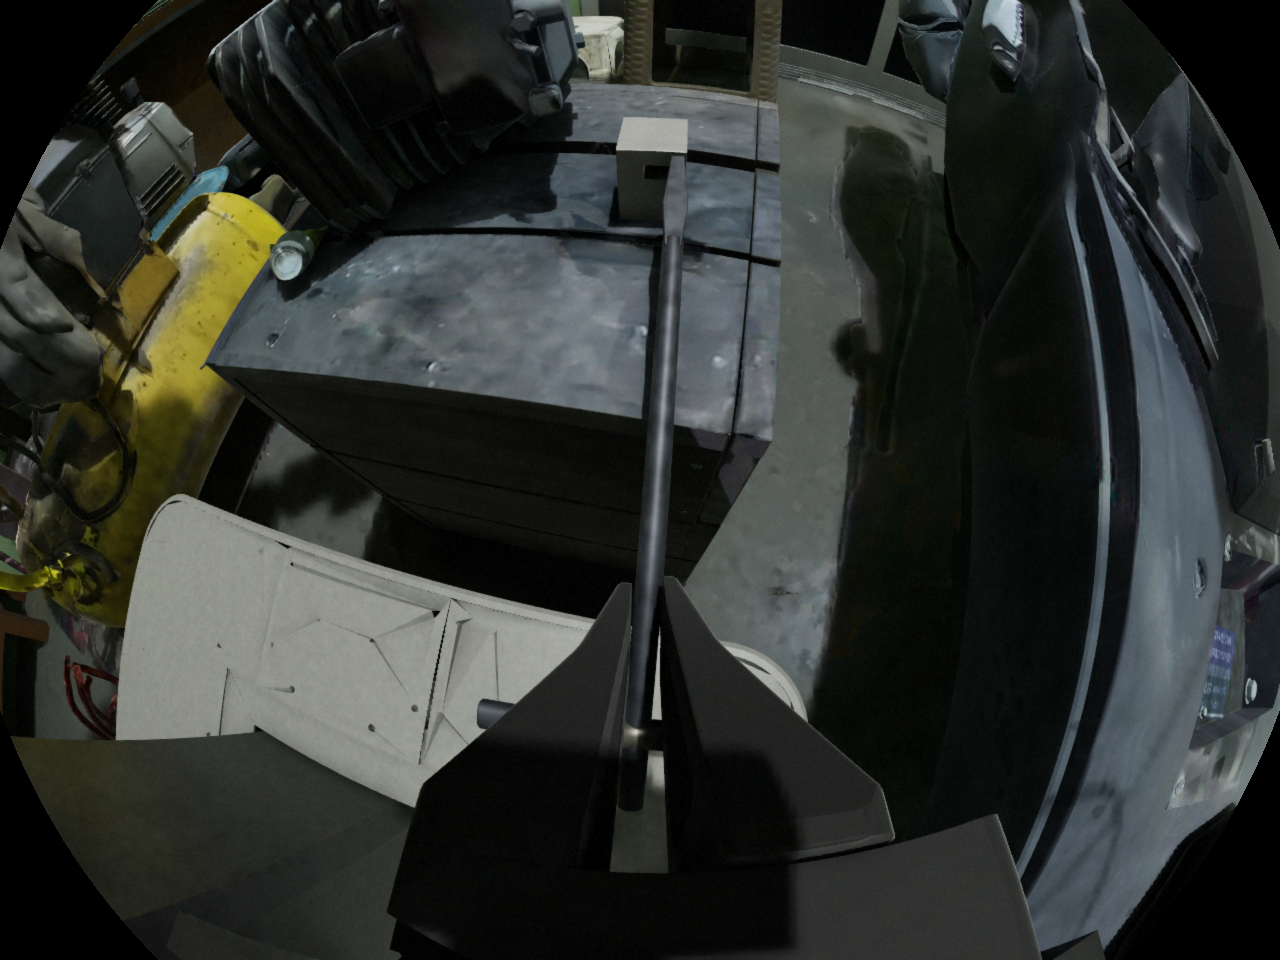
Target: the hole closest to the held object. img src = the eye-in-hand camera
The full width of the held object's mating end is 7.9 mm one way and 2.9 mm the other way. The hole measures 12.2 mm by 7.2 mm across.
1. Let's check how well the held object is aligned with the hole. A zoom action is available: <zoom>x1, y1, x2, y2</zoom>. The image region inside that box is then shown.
<zoom>630, 90, 750, 210</zoom>
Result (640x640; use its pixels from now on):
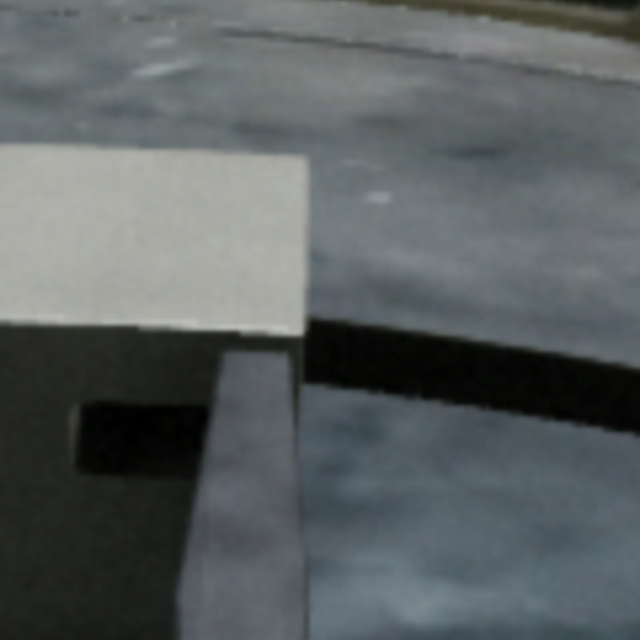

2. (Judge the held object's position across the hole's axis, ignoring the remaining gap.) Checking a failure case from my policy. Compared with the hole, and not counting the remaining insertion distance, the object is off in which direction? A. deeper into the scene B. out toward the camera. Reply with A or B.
B

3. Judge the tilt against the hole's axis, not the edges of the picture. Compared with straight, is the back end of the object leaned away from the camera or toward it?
Away from the camera

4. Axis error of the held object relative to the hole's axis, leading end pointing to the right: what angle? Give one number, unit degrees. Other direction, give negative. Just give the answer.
0

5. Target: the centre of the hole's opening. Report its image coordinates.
(150, 441)

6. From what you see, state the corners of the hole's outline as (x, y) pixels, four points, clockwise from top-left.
(70, 400), (231, 407), (227, 482), (71, 474)

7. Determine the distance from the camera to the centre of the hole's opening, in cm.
20.7 cm

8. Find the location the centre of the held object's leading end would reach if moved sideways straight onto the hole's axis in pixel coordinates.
(147, 468)

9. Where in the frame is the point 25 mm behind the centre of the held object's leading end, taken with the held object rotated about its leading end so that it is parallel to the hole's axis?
(248, 533)
